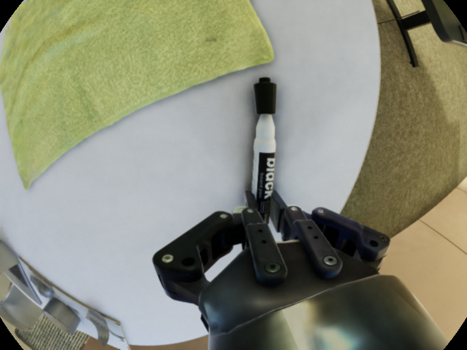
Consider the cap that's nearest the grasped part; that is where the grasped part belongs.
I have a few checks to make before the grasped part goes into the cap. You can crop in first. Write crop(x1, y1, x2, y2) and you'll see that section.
crop(200, 90, 300, 190)
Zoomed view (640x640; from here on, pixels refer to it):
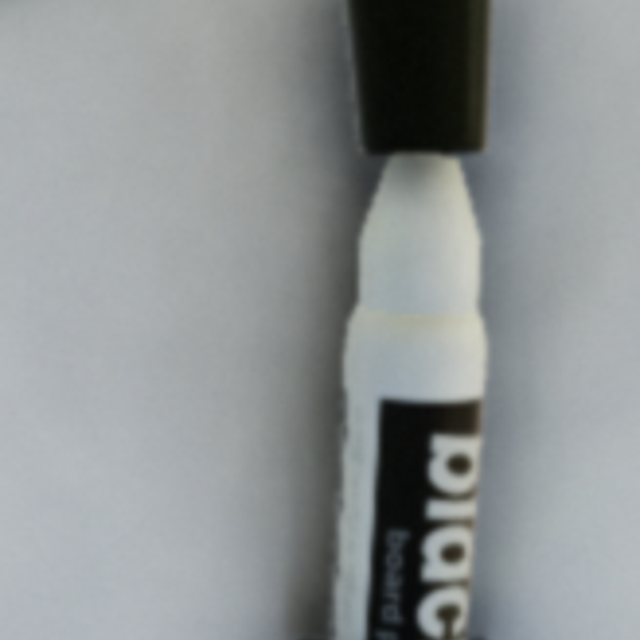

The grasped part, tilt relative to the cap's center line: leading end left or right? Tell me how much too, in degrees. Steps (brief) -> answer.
Leading end at (423, 156)
50 mm back along its center line: (403, 554)
If it were straight, that would be at (426, 556)
The difference has a component of 23.5 px left
At about 7.85 px/mm, that's 23.5 / 7.85 = 3.0 mm
Its rear end leans asin(3.0 / 50) = 3° that way, so its leading end points right
Final answer: 3° right

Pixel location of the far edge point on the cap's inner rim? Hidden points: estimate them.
(423, 152)

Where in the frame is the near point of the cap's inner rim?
(422, 147)

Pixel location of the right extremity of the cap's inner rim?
(484, 149)

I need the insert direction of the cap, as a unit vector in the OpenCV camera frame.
[-0.04, -0.96, -0.28]

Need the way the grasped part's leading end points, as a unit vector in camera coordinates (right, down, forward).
[0.02, -0.95, -0.30]

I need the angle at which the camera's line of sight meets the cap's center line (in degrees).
88

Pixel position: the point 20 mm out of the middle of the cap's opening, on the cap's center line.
(426, 314)

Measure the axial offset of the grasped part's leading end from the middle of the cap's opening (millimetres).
0.8

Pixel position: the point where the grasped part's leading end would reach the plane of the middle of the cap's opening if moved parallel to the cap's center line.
(423, 150)
